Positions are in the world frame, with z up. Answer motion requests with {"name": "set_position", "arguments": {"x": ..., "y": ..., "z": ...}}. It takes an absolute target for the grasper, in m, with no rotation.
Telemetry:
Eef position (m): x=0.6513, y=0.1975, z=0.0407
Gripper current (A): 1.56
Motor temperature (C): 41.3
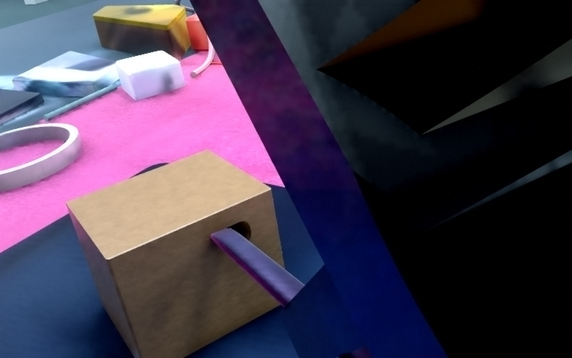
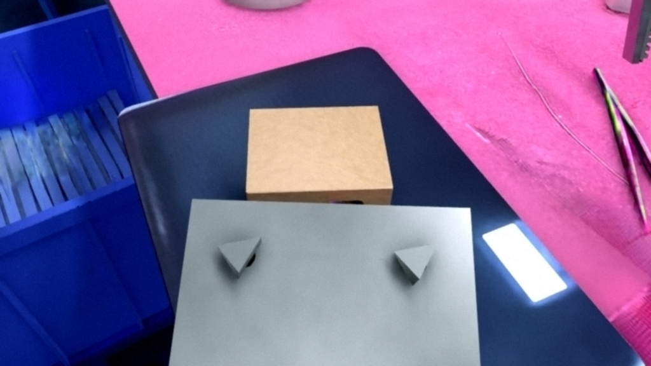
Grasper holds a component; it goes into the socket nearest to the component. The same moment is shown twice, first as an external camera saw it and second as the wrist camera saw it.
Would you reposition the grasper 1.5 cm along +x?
{"name": "set_position", "arguments": {"x": 0.6663, "y": 0.1975, "z": 0.0407}}
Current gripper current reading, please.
1.56 A
